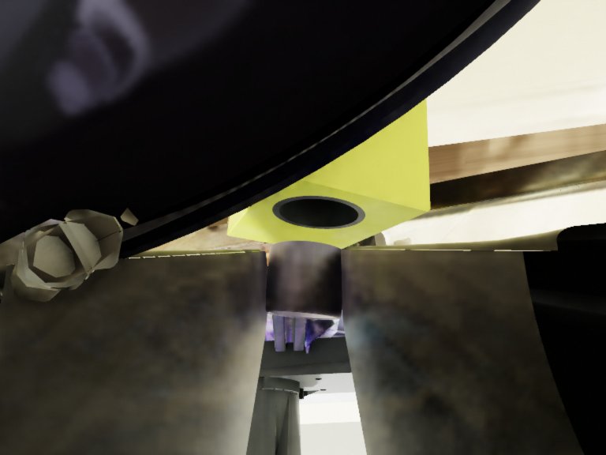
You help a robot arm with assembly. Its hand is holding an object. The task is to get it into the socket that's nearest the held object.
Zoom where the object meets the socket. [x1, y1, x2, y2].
[200, 160, 390, 350]
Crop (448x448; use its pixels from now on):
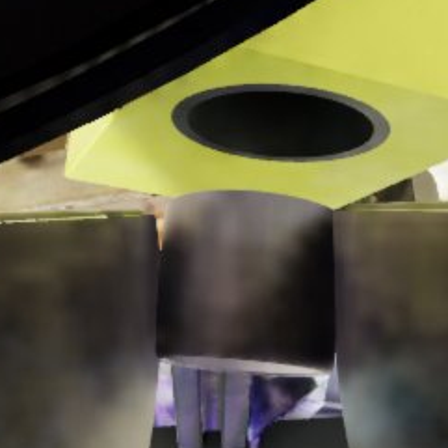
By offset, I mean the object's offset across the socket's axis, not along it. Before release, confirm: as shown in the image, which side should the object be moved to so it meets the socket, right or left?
Right
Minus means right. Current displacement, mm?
1.9 mm
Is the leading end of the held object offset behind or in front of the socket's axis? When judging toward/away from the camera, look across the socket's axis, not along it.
Behind
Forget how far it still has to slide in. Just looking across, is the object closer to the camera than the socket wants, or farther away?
farther away
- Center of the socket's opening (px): (279, 127)
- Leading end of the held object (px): (254, 215)
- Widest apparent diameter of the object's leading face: 178 px
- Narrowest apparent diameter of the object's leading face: 46 px
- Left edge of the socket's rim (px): (187, 120)
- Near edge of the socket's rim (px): (283, 91)
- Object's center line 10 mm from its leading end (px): (245, 314)
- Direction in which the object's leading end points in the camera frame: [0.09, -0.94, 0.32]
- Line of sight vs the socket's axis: 70 degrees
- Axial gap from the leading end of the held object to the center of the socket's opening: 8.3 mm
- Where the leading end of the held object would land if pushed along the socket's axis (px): (260, 137)
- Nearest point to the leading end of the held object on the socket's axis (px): (274, 208)
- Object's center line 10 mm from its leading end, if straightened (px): (246, 315)
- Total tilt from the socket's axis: 1 degree
